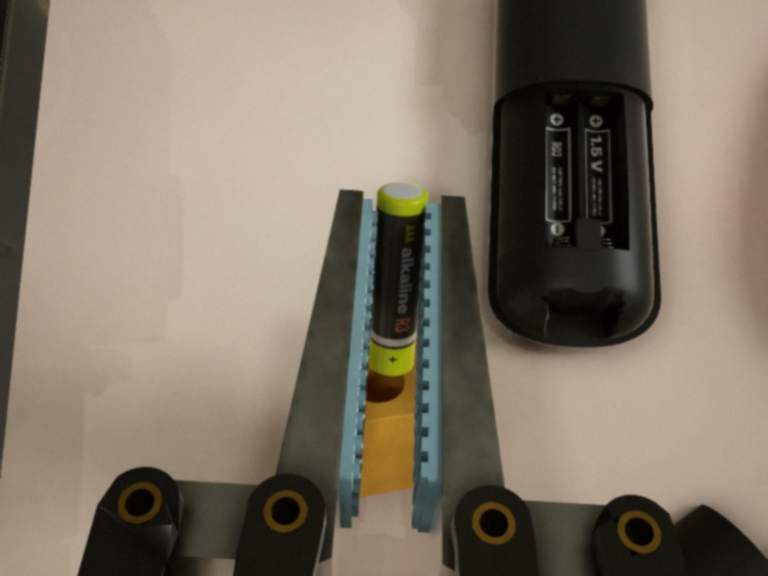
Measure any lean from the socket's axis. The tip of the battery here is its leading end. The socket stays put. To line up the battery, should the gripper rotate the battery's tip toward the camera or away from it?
Rotate the tip 10° away from the camera.
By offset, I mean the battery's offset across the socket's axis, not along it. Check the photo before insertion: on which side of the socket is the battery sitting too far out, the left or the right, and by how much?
The right, 3.0 mm
